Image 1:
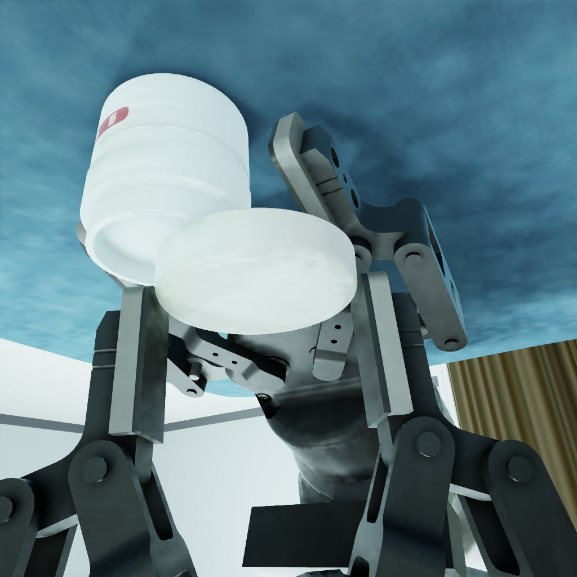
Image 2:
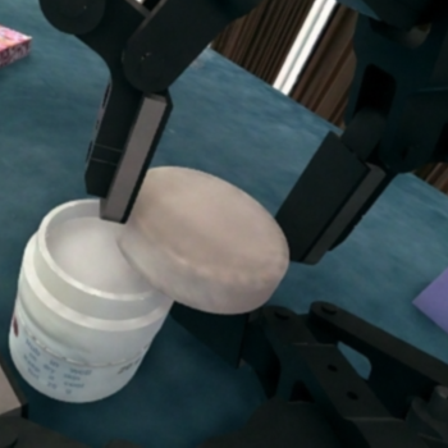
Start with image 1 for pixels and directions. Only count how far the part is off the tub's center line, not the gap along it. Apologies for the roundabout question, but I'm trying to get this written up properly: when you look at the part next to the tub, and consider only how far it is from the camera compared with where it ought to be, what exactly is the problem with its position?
It's too close to the camera
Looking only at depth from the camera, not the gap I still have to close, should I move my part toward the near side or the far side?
Toward the far side.
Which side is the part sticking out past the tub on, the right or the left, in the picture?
right
